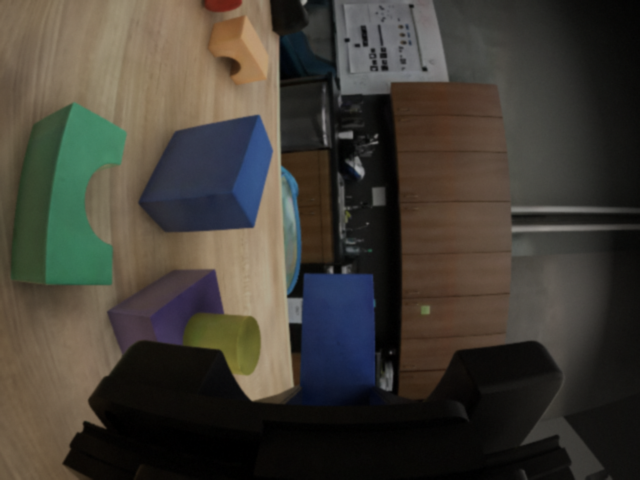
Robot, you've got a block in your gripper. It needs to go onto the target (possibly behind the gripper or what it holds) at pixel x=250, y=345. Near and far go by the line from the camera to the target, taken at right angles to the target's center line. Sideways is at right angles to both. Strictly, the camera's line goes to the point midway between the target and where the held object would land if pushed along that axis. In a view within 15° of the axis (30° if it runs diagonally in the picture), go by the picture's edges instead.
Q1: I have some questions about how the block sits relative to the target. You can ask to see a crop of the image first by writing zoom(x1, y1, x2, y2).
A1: zoom(180, 220, 410, 450)
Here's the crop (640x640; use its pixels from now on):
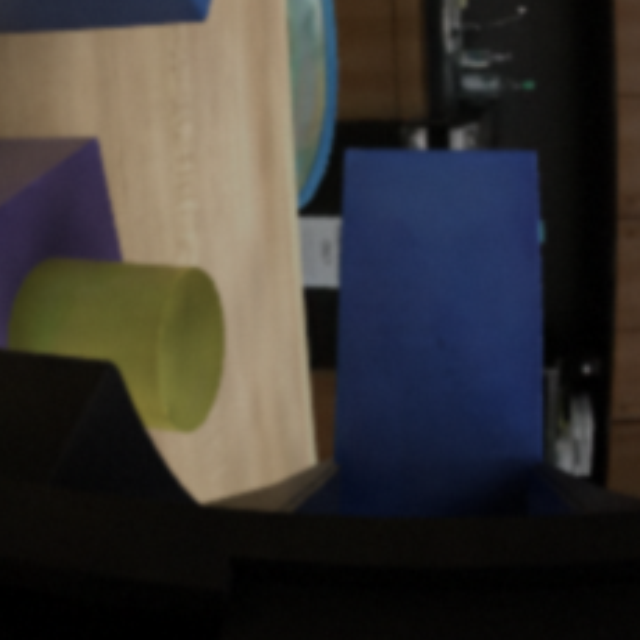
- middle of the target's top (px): x=195, y=350
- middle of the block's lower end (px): x=354, y=359
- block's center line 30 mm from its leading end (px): x=491, y=360
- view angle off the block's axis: 85°
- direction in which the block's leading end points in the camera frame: [-1.00, 0.00, 0.05]
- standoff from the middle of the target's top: 35.8 mm
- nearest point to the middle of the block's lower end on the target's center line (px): x=349, y=360
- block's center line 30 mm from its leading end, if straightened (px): x=491, y=362
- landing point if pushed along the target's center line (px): x=203, y=350

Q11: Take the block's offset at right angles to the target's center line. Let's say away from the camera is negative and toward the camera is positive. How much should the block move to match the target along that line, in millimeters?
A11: +4.6 mm

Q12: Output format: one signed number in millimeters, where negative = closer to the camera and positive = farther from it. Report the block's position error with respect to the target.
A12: 4.6

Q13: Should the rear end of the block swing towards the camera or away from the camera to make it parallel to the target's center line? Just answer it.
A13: towards

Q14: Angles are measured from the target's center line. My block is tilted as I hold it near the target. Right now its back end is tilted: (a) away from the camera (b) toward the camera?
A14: a

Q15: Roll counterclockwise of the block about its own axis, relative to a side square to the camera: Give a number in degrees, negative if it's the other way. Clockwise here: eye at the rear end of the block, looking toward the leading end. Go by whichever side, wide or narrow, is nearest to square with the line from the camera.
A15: -3

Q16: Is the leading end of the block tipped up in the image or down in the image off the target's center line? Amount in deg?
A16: down, 1°
